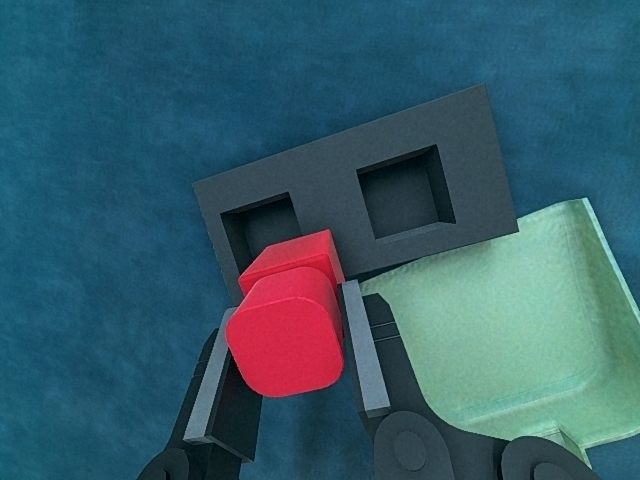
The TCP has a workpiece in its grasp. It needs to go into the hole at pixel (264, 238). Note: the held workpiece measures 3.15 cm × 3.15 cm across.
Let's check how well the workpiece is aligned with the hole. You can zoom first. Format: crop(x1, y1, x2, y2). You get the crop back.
crop(200, 110, 480, 390)
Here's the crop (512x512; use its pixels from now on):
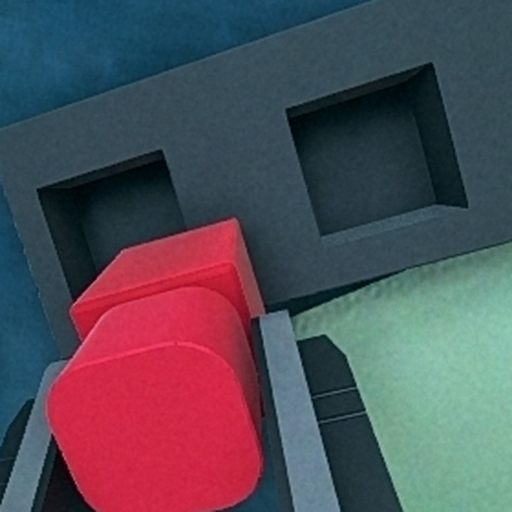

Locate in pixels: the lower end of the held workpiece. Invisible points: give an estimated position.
(196, 289)

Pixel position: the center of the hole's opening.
(118, 235)

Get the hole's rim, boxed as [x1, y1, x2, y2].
[35, 148, 203, 316]

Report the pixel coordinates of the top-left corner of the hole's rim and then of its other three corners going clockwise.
(35, 189), (162, 148), (203, 281), (78, 316)

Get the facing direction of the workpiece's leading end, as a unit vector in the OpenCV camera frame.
[0.05, -0.26, 0.97]

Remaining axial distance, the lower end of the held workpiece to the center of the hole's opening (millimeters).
4.1 mm

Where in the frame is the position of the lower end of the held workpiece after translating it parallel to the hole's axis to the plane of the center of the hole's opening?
(198, 285)

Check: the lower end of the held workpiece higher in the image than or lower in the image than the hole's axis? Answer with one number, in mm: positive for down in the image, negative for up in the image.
+13.6

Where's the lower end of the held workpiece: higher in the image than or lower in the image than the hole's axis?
lower

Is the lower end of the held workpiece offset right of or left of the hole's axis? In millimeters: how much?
right, 22.0 mm

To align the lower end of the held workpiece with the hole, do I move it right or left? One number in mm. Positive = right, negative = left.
-22.0

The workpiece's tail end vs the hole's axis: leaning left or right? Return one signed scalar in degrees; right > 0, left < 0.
+3

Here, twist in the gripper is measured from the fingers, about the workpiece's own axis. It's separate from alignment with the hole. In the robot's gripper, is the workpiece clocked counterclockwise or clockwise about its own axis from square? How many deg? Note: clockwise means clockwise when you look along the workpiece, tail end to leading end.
counterclockwise, 1°

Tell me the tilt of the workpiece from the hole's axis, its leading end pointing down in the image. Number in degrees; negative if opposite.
-8

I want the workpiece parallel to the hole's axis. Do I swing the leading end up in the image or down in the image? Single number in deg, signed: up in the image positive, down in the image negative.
-8

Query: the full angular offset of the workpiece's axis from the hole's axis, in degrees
9°
